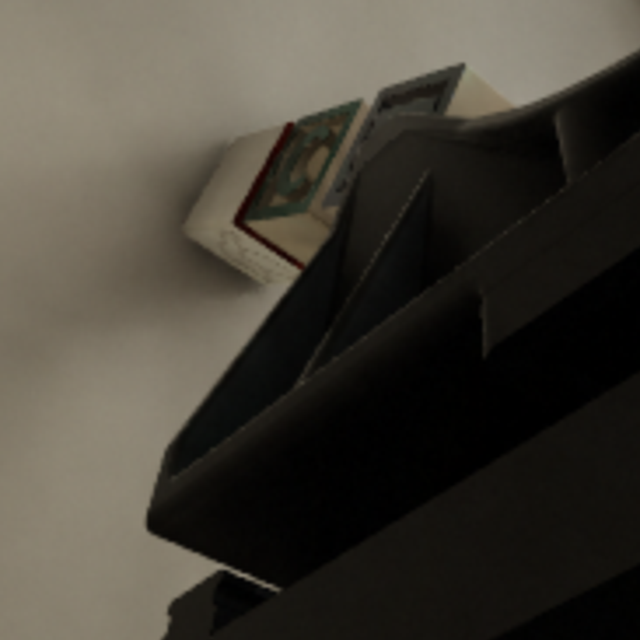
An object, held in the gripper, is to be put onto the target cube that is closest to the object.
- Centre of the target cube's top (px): x=384, y=189
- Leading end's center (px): x=403, y=185
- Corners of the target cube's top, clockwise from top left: x=363, y=97, x=453, y=168, x=406, y=285, x=304, y=212
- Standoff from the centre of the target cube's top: 1.04 cm
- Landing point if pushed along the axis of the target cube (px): x=375, y=189
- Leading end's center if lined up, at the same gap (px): x=412, y=184
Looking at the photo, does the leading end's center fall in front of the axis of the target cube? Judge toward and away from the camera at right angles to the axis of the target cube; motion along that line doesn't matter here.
Yes
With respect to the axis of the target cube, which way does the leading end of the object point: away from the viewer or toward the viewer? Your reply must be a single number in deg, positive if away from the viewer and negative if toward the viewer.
+1.5
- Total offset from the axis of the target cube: 0.24 cm
